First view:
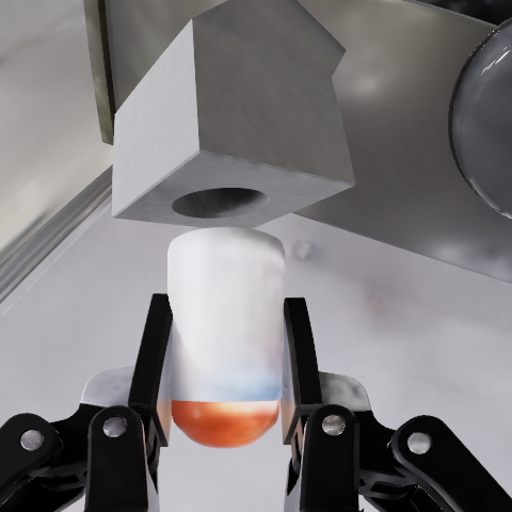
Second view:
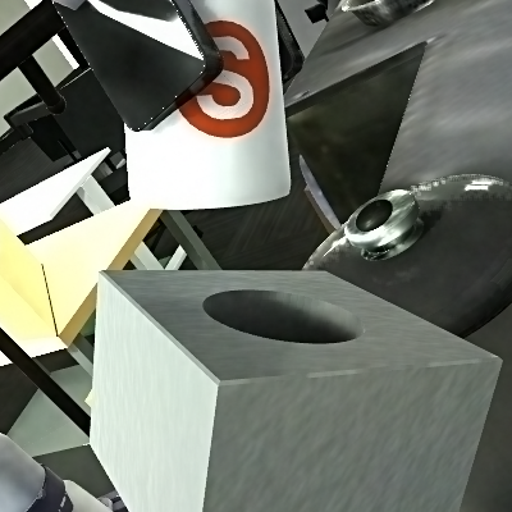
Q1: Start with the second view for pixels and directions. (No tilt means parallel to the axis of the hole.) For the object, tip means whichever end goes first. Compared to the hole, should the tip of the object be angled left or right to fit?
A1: Left.
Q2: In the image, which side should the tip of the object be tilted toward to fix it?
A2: Left
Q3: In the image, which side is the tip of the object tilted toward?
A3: Right
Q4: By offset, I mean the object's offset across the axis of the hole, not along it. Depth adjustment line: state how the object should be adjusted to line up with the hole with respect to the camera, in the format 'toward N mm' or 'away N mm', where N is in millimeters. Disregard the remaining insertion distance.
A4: toward 9.7 mm
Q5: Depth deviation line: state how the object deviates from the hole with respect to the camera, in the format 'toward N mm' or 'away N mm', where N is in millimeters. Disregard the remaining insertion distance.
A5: away 9.7 mm
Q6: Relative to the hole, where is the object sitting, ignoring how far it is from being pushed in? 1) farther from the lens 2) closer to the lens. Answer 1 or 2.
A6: 1
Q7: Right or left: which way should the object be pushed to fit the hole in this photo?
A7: It should be pushed to the right.
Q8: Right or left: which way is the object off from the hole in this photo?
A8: It's off to the left.
